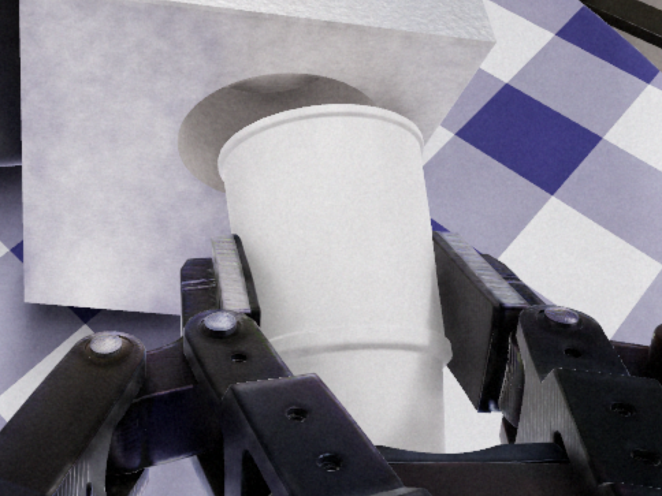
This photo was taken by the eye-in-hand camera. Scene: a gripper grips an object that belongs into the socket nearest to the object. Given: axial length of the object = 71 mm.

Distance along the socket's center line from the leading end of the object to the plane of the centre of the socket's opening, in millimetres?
5 mm
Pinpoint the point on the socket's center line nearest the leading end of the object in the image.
(281, 160)
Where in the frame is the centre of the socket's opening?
(279, 143)
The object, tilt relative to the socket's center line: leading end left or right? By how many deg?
0°
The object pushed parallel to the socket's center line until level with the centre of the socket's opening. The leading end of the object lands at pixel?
(316, 138)
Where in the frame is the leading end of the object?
(318, 155)
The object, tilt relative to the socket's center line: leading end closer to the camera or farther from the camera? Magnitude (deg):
10° closer
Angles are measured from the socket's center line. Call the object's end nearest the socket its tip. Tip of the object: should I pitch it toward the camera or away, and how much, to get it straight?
Away, 10°
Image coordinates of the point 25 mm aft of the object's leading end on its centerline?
(331, 257)
